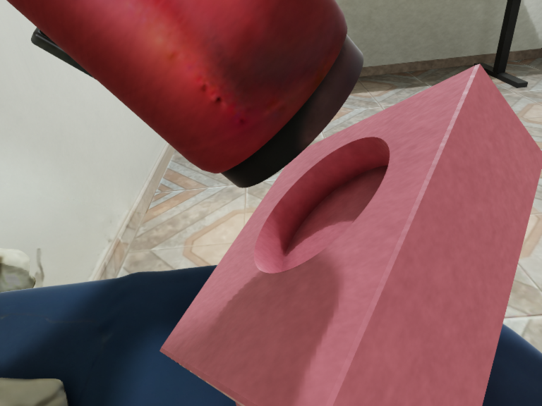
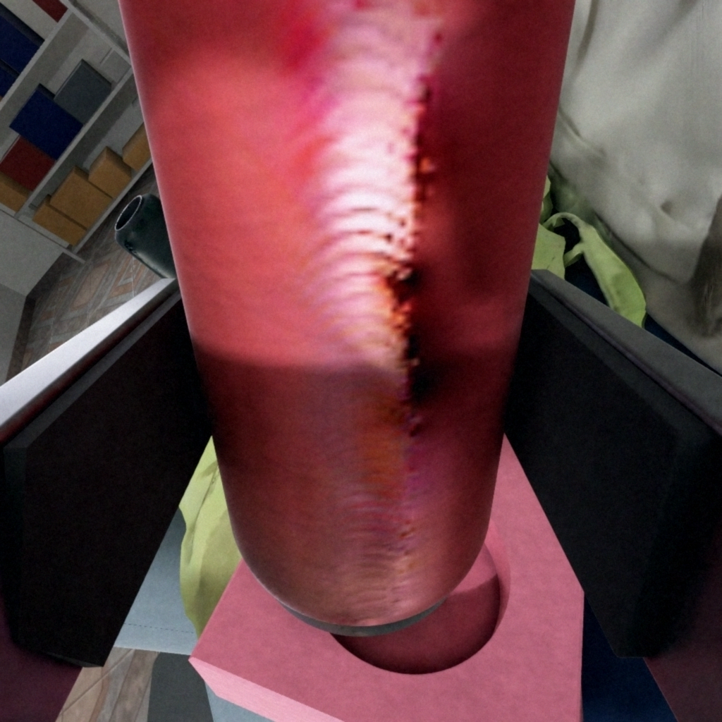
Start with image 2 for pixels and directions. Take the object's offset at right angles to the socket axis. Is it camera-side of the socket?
Yes.

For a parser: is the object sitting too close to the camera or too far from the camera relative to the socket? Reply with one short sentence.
It is too close to the camera.

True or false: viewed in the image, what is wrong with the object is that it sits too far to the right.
False

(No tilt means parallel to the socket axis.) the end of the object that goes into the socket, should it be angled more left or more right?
left

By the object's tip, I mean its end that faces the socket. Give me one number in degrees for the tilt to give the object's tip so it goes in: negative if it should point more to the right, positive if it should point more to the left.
+2°

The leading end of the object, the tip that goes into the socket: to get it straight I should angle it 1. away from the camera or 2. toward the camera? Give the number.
1

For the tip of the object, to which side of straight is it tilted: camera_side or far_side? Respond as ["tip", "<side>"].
["tip", "camera_side"]

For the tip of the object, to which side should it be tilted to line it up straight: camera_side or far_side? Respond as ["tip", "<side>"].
["tip", "far_side"]
